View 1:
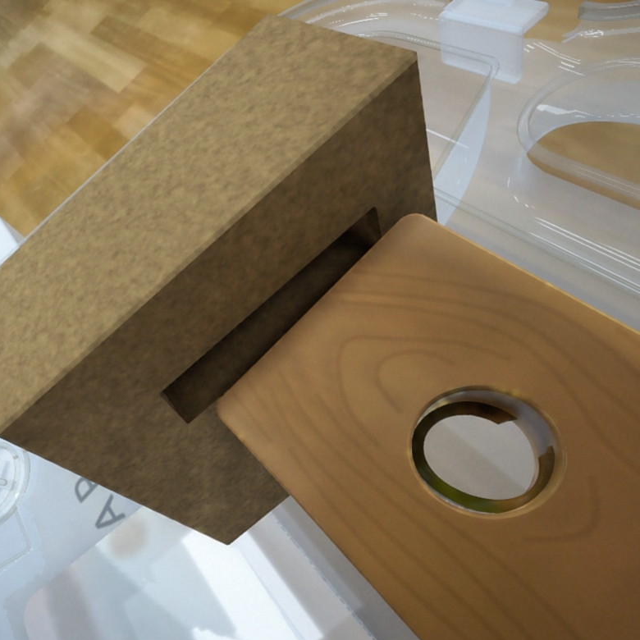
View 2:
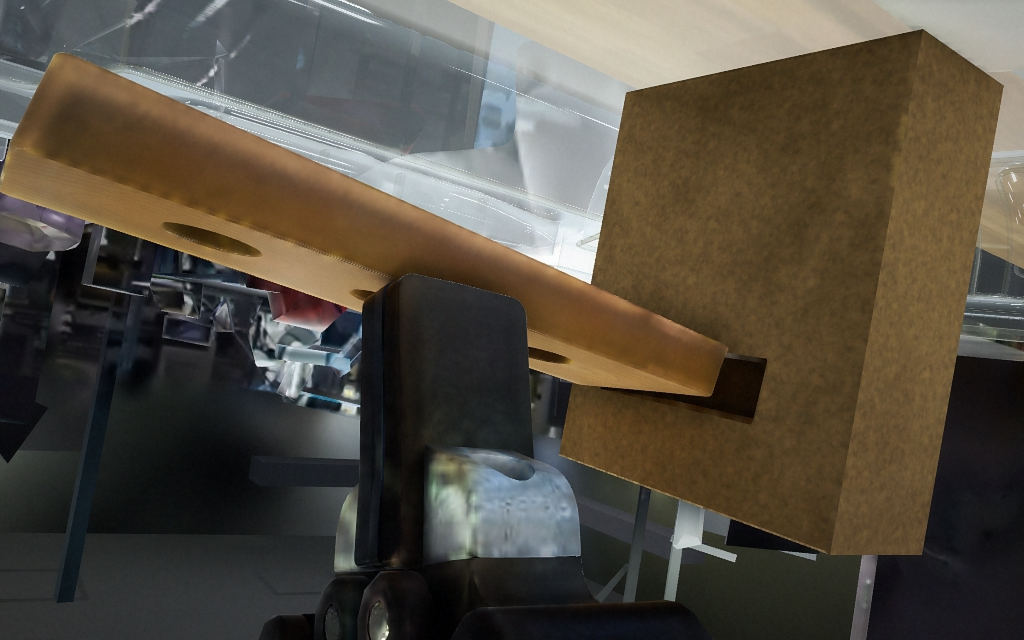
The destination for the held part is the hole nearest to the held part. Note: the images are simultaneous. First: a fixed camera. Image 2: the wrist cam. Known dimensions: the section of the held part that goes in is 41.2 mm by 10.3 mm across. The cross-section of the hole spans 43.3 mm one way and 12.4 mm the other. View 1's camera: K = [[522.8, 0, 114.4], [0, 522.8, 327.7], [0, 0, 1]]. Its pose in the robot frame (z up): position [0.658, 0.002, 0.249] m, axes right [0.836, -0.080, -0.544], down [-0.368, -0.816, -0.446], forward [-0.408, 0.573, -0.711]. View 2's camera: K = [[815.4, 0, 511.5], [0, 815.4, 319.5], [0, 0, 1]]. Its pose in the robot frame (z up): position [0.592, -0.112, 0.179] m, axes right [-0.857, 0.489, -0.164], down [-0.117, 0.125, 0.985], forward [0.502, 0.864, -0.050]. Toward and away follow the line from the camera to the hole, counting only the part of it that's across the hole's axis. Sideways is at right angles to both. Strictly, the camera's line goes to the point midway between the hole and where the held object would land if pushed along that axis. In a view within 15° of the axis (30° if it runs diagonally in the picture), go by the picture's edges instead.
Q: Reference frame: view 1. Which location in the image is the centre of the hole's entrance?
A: (274, 323)

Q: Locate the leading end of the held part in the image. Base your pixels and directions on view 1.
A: (304, 321)

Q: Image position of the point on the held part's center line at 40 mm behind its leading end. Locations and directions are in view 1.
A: (576, 539)

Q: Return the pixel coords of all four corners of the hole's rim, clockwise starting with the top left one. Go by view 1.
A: (154, 397), (375, 205), (387, 253), (187, 424)

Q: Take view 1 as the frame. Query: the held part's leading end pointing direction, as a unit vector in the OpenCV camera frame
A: [-0.54, -0.61, 0.59]

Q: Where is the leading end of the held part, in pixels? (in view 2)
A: (652, 369)

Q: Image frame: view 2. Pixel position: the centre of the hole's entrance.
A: (674, 375)

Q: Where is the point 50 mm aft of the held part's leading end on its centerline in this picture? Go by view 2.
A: (445, 289)

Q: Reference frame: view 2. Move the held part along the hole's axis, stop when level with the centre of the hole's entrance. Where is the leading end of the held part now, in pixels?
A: (663, 371)

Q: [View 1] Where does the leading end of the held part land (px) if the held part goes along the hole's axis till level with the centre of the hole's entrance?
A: (291, 310)

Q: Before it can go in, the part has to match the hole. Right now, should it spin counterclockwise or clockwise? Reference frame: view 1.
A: clockwise

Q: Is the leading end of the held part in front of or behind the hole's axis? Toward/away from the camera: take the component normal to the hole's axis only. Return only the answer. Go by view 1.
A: Behind

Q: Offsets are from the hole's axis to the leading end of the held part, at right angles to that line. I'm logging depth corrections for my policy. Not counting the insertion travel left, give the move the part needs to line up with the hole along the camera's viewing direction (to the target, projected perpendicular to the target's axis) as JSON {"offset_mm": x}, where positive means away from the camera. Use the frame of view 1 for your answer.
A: {"offset_mm": -0.8}

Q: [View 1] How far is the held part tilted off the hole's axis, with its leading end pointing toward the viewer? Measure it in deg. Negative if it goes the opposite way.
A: 8.7

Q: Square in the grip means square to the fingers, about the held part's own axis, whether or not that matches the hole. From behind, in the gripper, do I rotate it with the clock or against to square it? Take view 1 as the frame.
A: against

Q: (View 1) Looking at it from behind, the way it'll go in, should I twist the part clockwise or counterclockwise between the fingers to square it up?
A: counterclockwise
